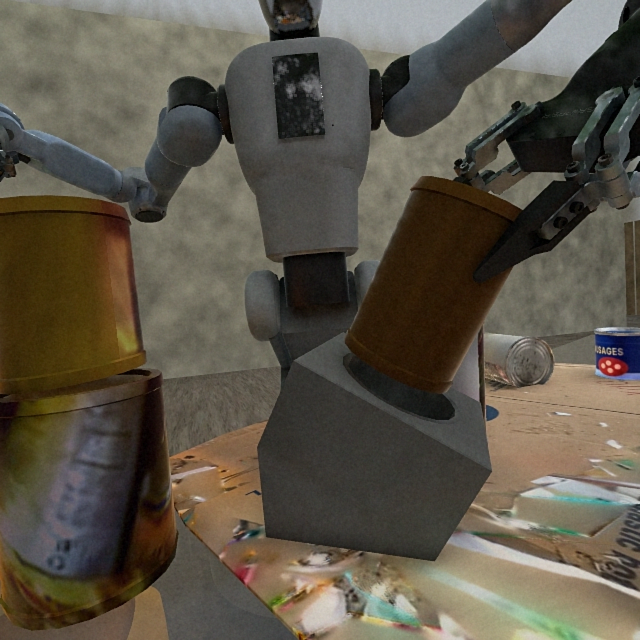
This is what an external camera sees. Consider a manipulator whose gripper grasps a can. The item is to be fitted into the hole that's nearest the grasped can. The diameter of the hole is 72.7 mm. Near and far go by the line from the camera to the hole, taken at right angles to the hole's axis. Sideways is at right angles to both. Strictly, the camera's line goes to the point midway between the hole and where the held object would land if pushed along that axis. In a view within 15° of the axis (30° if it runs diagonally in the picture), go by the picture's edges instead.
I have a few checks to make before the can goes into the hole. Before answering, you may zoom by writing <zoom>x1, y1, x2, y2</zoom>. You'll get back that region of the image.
<zoom>250, 140, 570, 460</zoom>
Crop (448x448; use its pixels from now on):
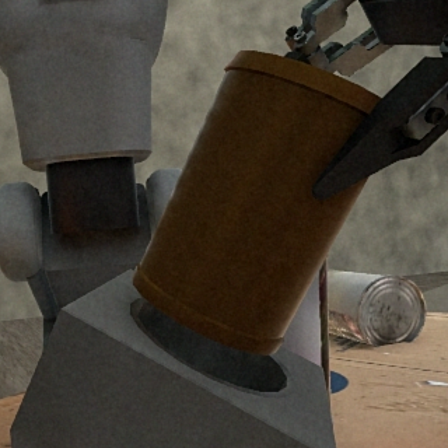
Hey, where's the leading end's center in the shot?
(202, 312)
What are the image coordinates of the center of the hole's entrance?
(211, 342)
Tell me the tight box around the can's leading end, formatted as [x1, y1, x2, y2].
[131, 276, 275, 356]
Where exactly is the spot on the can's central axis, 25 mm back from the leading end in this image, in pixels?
(226, 263)
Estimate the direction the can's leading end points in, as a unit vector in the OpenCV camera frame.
[-0.38, 0.89, 0.24]
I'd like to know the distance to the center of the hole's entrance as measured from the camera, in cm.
25.2 cm
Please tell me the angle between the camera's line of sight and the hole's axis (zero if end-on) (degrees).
71
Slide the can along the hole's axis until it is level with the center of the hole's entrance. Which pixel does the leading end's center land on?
(192, 332)
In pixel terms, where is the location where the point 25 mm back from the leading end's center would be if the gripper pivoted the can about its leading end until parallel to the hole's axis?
(227, 264)
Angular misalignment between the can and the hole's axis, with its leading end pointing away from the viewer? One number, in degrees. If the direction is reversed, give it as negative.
-1
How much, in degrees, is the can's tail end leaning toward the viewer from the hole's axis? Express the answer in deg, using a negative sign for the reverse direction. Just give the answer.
-1
